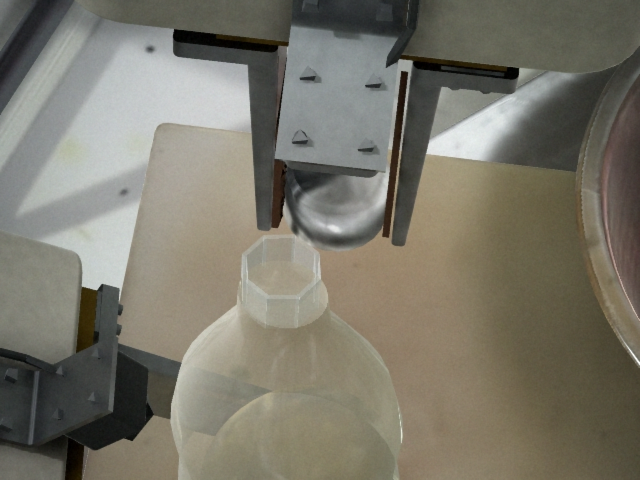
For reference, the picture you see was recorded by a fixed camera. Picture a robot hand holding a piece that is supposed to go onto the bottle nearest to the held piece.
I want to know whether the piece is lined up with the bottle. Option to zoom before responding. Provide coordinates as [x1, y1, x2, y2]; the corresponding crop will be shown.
[140, 110, 410, 380]
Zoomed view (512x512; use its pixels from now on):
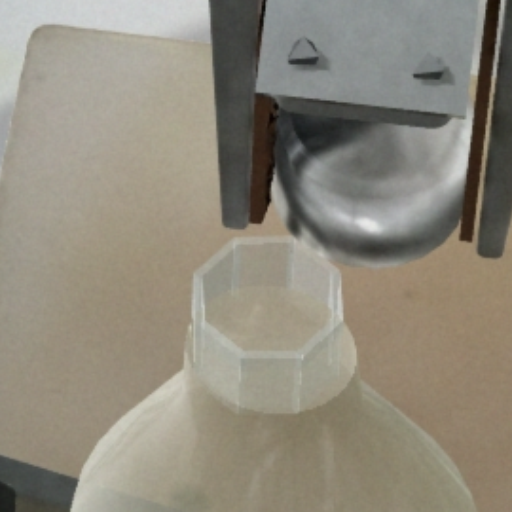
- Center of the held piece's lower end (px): (369, 187)
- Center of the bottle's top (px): (267, 296)
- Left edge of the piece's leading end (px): (270, 181)
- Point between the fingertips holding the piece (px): (371, 170)
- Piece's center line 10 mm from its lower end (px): (372, 149)
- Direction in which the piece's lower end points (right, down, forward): [-0.05, 0.57, 0.82]
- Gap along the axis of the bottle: 22.0 mm
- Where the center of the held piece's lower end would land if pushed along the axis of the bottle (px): (363, 269)
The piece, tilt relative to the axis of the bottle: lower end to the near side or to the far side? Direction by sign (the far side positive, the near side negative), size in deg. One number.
-0.4
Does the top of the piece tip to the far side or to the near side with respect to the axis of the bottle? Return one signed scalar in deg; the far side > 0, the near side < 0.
0.4
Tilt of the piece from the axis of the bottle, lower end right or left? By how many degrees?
0.8 degrees left
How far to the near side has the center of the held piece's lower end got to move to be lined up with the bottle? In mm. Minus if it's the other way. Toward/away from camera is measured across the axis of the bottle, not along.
6.1
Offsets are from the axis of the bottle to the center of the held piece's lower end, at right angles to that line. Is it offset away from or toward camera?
Away
